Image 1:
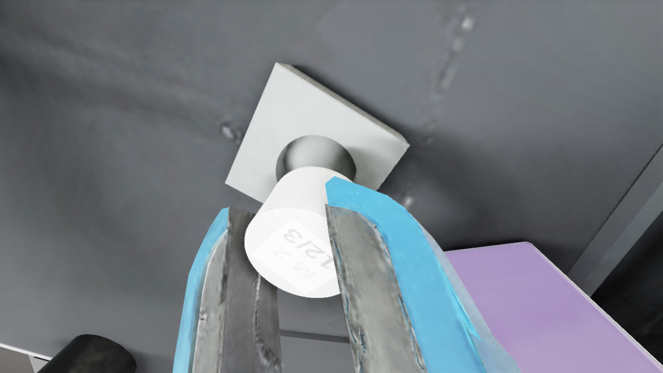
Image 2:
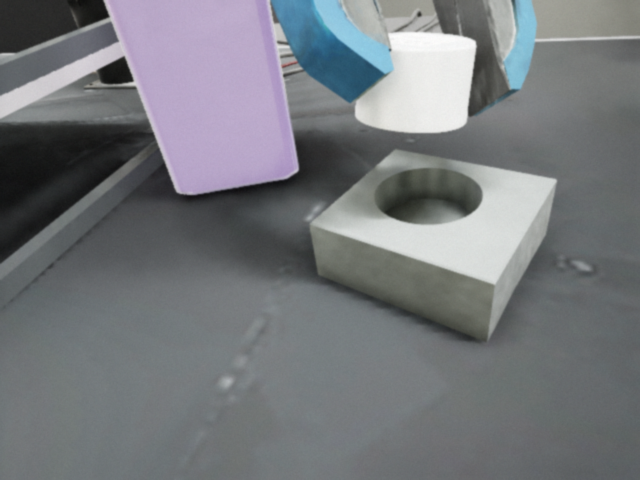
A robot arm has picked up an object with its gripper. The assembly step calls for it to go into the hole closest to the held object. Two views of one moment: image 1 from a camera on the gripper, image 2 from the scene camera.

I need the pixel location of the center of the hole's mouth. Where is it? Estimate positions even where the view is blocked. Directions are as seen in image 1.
(315, 175)

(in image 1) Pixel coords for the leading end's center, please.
(319, 210)

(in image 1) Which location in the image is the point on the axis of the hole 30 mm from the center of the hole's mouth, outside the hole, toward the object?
(305, 201)

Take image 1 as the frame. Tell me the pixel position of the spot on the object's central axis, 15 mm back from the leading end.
(309, 234)

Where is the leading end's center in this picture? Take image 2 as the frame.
(409, 117)

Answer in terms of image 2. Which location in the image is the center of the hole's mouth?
(427, 193)

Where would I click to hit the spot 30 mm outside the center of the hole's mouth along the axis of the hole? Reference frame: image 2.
(427, 125)

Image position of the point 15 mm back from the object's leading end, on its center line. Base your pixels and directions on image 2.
(413, 75)

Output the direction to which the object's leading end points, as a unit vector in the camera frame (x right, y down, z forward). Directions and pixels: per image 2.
[0.01, 0.86, 0.52]

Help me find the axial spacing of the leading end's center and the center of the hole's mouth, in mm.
32.4

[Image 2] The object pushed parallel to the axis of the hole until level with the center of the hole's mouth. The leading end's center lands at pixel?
(410, 190)

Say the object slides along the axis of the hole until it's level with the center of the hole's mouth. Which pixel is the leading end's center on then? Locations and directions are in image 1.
(327, 181)

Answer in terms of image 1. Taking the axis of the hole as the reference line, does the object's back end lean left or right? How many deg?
4° left

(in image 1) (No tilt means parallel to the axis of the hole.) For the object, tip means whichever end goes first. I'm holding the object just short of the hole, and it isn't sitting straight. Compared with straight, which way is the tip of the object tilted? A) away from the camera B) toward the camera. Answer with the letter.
B

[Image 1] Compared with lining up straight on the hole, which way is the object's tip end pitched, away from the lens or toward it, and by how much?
Toward the lens, 8°

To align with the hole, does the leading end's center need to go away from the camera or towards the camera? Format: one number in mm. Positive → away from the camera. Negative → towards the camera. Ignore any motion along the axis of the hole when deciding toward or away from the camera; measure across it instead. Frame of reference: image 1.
-0.9

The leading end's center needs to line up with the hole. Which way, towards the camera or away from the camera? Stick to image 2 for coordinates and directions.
towards

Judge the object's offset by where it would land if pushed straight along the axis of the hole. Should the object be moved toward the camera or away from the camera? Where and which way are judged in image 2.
toward the camera

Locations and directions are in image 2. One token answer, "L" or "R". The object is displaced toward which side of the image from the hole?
L

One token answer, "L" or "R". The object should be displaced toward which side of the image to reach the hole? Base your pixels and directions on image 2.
R
